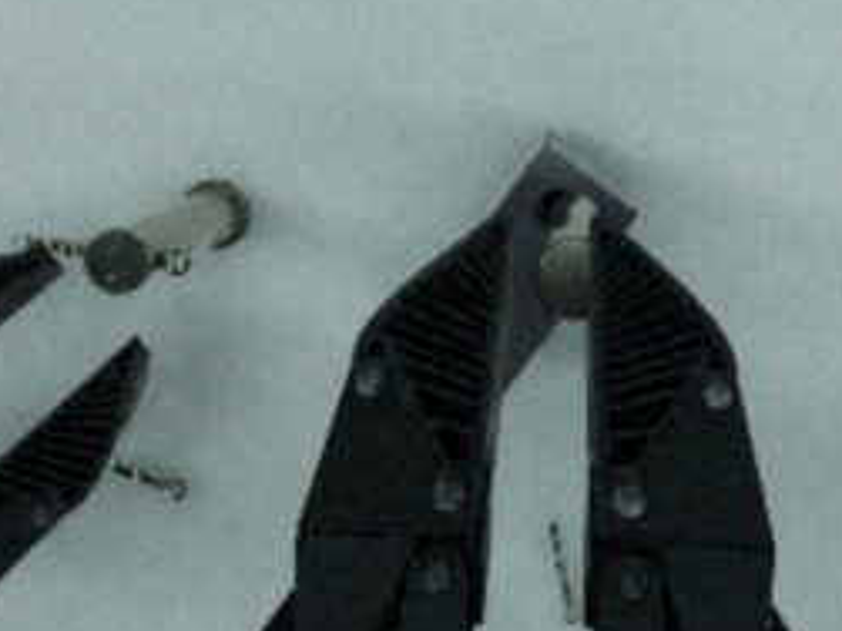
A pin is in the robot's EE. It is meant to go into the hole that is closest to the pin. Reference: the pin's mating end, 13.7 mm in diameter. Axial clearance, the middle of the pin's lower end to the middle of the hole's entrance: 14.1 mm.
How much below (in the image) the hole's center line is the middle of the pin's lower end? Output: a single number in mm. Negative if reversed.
-2.4
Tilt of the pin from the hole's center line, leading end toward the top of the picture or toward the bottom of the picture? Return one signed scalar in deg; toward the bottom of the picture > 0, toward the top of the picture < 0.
0
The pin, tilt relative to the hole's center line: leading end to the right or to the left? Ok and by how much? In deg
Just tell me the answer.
0 degrees
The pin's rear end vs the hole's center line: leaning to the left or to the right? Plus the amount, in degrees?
0 degrees
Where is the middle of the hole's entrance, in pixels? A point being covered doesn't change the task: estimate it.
[559, 212]
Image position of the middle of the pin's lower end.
[574, 214]
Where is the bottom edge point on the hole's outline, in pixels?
[559, 235]
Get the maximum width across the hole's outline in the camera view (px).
46 px
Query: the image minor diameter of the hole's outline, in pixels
45 px
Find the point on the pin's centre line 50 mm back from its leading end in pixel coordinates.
[575, 262]
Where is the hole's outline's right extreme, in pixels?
[582, 212]
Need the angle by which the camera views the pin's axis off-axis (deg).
12 degrees
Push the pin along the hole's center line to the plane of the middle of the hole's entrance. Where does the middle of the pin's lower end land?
[573, 204]
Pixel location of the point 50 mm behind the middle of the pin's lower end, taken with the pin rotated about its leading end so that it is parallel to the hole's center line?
[575, 263]
